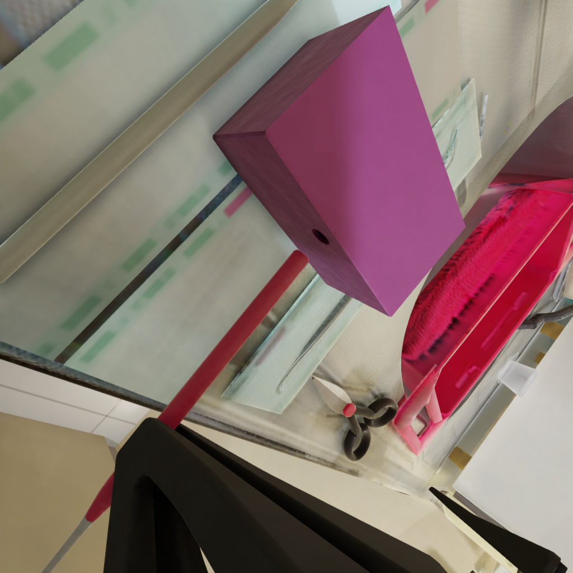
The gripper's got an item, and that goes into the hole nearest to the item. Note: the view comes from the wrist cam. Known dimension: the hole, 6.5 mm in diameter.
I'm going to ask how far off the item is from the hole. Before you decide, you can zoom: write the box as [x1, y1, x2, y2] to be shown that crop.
[220, 200, 350, 330]
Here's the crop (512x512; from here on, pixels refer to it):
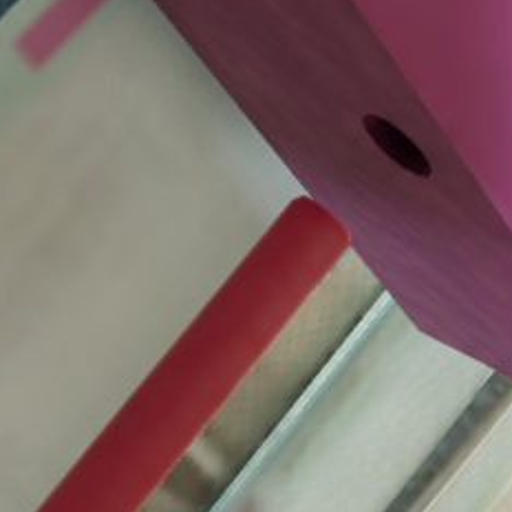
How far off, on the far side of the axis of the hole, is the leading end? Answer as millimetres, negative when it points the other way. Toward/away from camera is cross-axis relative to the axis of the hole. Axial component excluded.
3.1
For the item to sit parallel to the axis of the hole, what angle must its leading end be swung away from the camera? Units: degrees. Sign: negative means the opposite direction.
7
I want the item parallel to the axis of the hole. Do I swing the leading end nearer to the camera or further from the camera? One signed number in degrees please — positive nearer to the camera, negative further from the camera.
-7
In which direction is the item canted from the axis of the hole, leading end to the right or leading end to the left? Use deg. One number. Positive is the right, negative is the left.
-3
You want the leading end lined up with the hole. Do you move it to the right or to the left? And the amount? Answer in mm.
Right, 0.3 mm
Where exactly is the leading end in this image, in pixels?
(327, 214)
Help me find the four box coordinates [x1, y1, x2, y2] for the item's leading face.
[299, 191, 356, 238]
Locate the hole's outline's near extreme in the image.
(406, 135)
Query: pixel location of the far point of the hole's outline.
(387, 155)
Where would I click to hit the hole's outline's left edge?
(362, 115)
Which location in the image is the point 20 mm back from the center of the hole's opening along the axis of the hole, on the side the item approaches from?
(209, 353)
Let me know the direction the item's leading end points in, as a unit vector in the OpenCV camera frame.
[0.63, -0.78, 0.00]
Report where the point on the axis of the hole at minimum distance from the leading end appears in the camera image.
(338, 210)
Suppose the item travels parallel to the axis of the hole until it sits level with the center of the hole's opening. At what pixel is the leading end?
(384, 152)
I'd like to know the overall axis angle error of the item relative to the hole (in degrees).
8°
